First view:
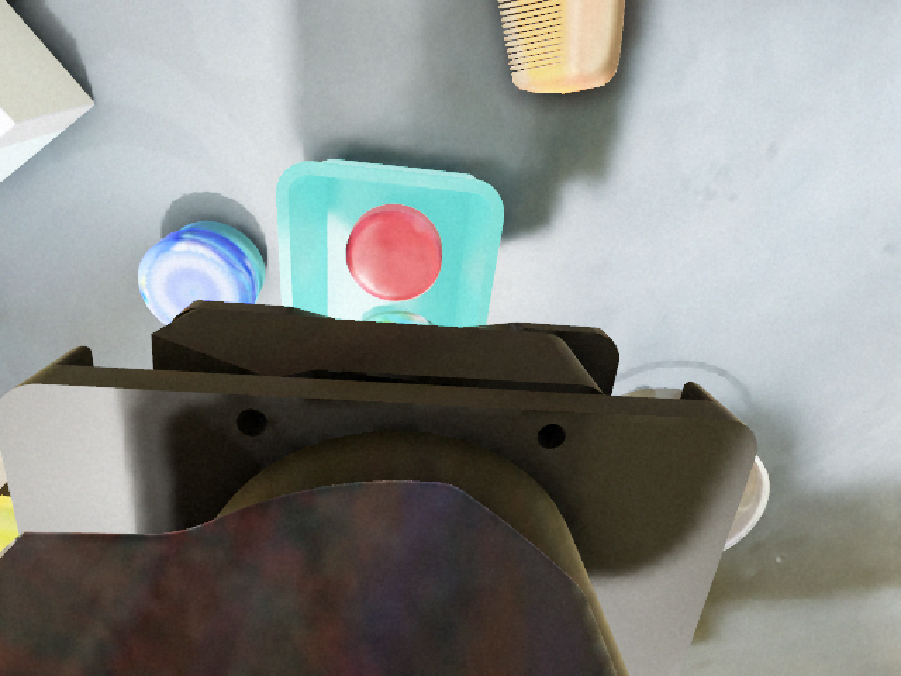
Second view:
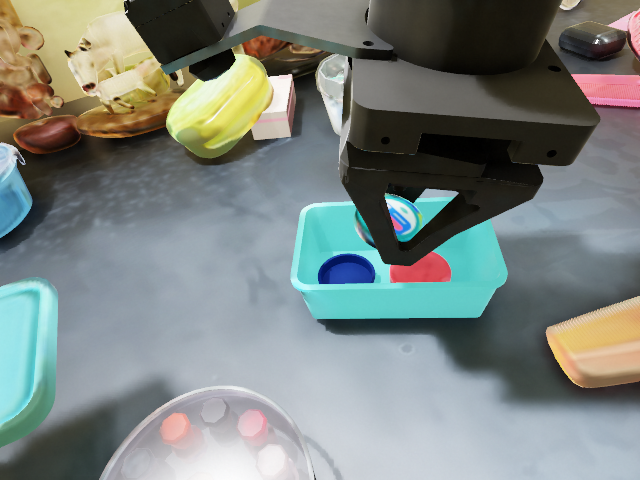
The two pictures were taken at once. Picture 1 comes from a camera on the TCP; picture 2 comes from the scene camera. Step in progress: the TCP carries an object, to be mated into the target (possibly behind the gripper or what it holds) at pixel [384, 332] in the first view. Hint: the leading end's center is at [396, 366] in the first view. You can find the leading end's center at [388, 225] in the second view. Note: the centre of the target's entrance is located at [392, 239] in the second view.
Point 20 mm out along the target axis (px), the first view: [377, 365]
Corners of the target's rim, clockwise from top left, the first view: [287, 171], [496, 195], [456, 452], [297, 438]
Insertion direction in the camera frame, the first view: [0.00, -0.51, 0.86]
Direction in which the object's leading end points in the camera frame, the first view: [-0.09, -0.27, 0.96]
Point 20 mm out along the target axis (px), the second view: [392, 212]
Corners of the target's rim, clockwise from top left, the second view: [306, 207], [477, 199], [503, 280], [295, 285]
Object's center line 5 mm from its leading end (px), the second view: [390, 218]
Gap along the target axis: 15.9 mm
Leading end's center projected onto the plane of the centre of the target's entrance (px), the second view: [388, 247]
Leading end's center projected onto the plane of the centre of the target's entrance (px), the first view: [400, 340]
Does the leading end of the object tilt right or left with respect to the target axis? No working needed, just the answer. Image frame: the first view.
Left
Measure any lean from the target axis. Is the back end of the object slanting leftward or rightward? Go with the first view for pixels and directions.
It slants rightward.
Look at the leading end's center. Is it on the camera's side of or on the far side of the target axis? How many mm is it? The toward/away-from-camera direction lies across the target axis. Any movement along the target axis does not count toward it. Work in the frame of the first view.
2.0 mm to the far side
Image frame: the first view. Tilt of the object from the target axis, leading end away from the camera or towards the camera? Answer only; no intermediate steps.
Away
